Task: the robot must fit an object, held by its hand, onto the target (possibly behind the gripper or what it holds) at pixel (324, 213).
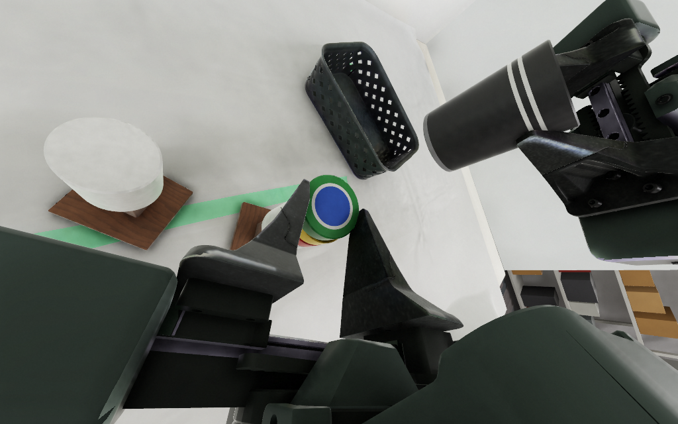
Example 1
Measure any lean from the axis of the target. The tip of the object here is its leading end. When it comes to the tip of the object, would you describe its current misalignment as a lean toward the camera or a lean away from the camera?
Away
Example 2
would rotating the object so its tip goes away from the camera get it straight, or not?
no
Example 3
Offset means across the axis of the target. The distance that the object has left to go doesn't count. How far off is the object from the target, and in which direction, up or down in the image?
2.5 mm up
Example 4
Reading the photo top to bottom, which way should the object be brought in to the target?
Toward the bottom
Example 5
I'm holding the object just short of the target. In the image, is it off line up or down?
up
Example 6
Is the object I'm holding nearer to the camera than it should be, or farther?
It's nearer than it should be.
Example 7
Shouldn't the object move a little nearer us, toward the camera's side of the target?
No
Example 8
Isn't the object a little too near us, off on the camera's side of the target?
Yes
